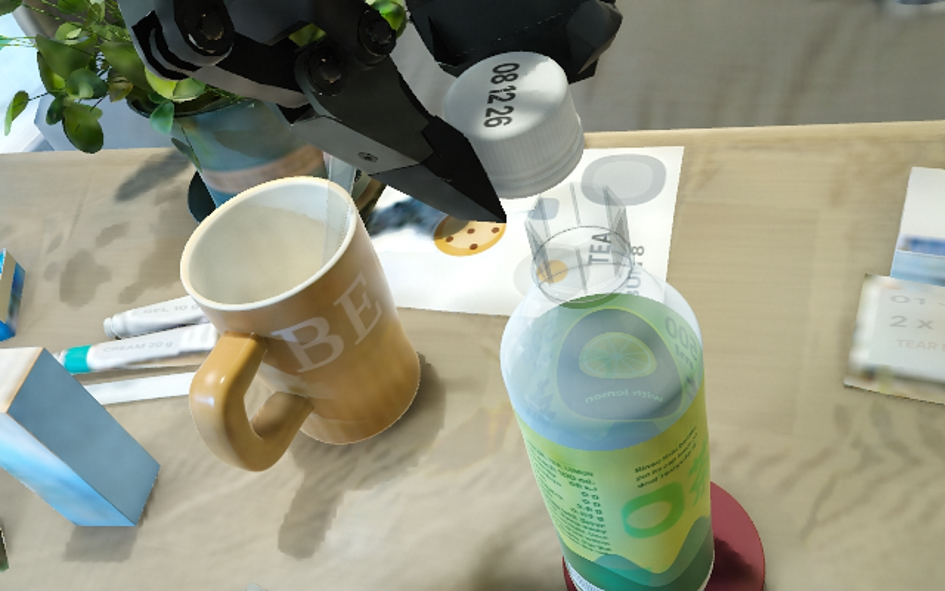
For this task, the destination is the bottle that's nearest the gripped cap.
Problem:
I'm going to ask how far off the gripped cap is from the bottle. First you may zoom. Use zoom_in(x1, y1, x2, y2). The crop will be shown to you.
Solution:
zoom_in(420, 100, 680, 360)
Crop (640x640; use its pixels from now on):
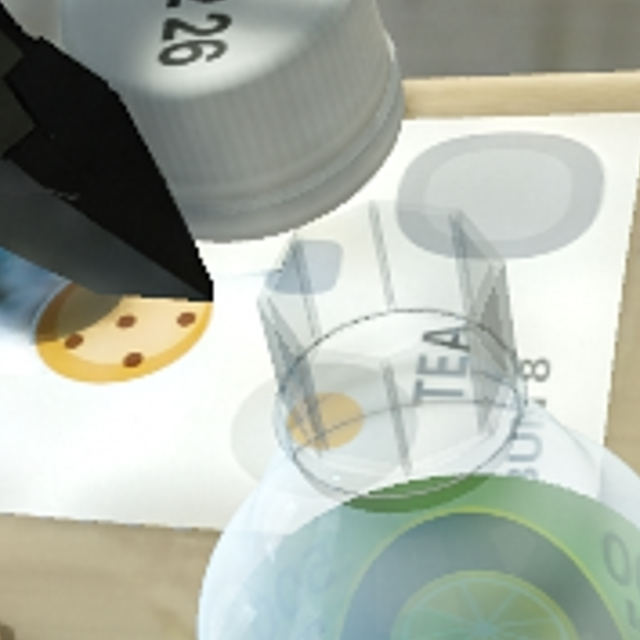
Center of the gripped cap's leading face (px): (254, 132)
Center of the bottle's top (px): (378, 279)
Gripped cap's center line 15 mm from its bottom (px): (219, 23)
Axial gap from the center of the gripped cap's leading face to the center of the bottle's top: 1.77 cm
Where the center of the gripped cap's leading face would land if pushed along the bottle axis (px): (283, 258)
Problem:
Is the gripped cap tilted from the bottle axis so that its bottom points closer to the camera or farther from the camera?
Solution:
Farther
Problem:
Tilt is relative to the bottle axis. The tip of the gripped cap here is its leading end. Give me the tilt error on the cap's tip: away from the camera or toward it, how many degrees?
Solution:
Away from the camera, 6°
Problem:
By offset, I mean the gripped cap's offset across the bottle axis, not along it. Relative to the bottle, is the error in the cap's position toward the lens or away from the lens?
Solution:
Away from the lens
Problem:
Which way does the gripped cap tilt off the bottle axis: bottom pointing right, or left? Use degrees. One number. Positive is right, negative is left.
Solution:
3
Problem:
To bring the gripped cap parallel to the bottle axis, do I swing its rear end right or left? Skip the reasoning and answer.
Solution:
Right
